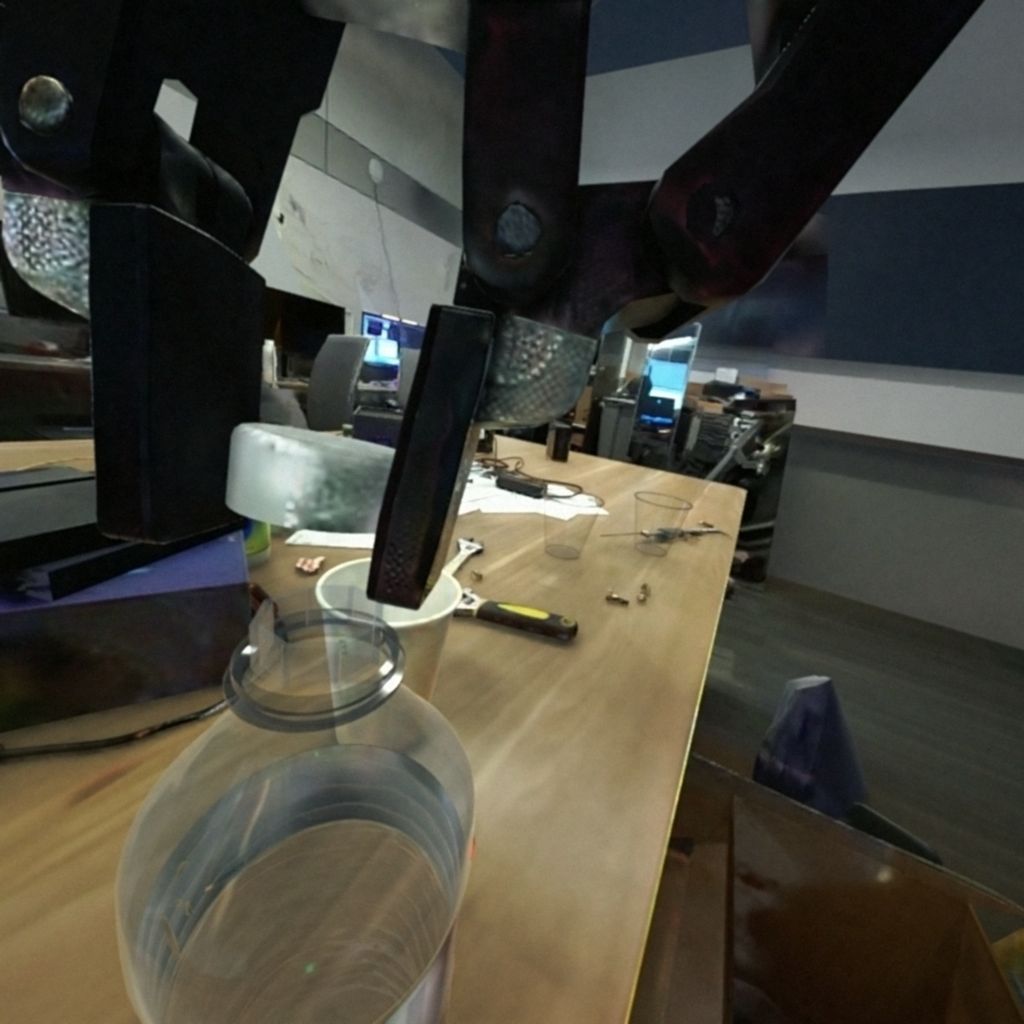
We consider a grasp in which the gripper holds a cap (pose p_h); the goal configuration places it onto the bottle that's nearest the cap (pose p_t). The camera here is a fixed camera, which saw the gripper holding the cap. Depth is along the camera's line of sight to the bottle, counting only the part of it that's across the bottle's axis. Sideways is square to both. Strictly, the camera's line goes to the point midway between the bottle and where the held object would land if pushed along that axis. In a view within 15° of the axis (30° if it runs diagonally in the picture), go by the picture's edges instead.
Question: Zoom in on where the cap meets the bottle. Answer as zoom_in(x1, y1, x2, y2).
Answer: zoom_in(200, 380, 540, 720)
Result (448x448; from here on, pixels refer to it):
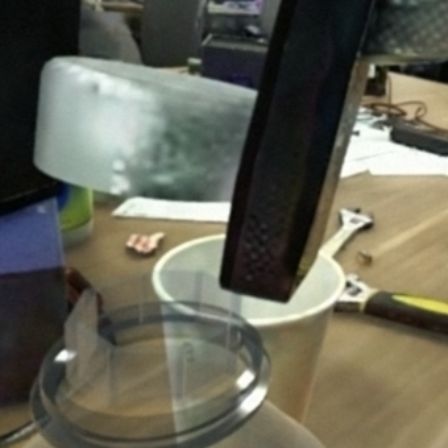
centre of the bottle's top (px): (160, 306)
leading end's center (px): (160, 171)
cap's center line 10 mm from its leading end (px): (173, 89)
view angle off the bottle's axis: 59.2 deg
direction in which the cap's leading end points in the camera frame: [-0.21, 0.97, 0.15]
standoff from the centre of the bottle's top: 18.4 mm
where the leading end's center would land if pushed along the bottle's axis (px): (158, 306)
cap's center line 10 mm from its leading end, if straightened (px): (161, 89)
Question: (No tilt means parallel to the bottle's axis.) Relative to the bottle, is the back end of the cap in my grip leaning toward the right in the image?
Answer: Yes
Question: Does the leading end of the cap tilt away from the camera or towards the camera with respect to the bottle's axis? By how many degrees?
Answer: towards, 5.9 deg
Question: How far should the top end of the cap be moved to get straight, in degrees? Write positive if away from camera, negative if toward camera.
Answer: -5.9°
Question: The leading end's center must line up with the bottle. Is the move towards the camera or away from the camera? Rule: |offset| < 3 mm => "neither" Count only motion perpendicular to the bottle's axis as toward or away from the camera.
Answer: neither
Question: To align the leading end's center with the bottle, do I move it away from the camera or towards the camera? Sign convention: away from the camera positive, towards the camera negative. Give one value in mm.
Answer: 0.0
